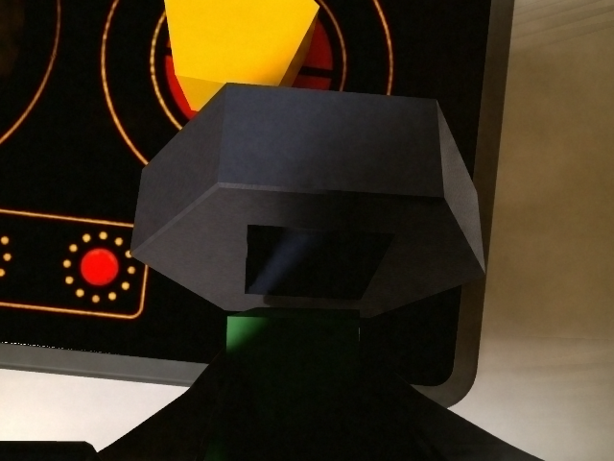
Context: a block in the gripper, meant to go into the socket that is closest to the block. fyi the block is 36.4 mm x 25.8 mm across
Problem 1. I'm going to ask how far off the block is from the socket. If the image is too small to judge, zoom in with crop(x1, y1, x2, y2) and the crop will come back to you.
crop(140, 91, 510, 461)
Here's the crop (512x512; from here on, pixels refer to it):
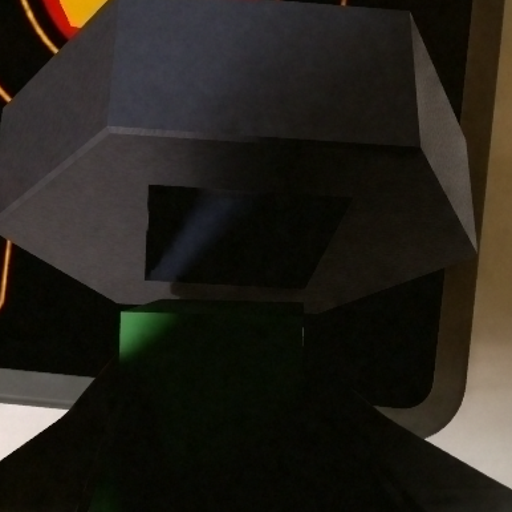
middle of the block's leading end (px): (222, 306)
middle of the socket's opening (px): (236, 243)
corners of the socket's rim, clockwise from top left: (148, 184), (353, 197), (304, 289), (144, 280)
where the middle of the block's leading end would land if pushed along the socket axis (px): (224, 252)
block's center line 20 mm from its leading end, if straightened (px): (219, 433)
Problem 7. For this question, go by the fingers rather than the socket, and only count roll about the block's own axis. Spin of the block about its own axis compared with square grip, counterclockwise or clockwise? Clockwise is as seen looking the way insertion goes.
counterclockwise
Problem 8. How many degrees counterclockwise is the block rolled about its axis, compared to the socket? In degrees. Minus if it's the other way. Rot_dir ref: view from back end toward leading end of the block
10
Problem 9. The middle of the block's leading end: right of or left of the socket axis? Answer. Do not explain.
left
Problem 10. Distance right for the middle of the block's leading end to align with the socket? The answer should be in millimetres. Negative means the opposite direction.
2
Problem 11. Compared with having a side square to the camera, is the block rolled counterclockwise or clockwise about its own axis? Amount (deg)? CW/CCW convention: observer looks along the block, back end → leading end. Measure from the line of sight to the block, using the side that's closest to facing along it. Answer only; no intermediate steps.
5° counterclockwise
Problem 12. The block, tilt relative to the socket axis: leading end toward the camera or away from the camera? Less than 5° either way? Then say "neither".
toward
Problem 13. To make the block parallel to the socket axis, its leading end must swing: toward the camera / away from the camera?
away
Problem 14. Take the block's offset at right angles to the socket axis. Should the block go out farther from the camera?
No
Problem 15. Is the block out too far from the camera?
Yes
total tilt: 22°
